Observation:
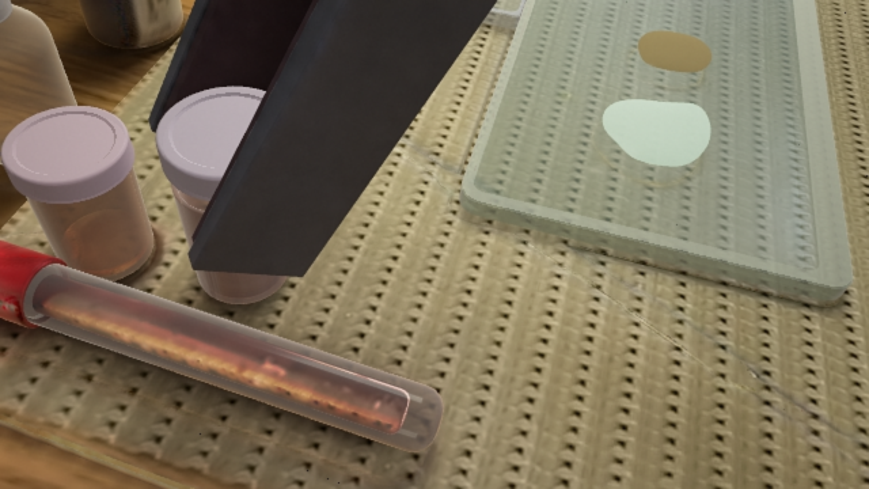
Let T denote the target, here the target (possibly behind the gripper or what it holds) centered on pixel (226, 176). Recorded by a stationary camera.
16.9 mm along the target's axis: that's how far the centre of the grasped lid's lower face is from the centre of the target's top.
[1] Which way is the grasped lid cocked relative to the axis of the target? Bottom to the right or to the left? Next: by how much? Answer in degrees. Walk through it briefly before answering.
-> Bottom at [232, 153]
10 mm back along its center line: [224, 107]
If it were straight, that would be at [224, 107]
The difference has a component of 0.6 px to the left
At about 6.37 px/mm, that's 0.6 / 6.37 = 0.1 mm
Its back end leans asin(0.1 / 10) = 1° that way, so its bottom points to the right
=> right, 1°

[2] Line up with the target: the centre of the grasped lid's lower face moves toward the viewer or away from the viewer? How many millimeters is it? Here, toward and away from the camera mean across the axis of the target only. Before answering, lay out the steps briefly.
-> Bottom at [232, 153], target at [226, 176]
Gap along the axis ≈ 16.9 mm
Pushed straight on, it lands at [244, 219]
Its miss has a component of 45.1 px toward the viewer
Scale that way ≈ 3.68 px/mm
Offset = 45.1 / 3.68 = 12.3 mm
=> away, 12.3 mm
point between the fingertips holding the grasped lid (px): [225, 192]
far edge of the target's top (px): [220, 140]
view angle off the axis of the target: 46°
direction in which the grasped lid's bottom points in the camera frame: [-0.07, 0.64, 0.76]
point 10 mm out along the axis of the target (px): [219, 138]
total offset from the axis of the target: 12.4 mm
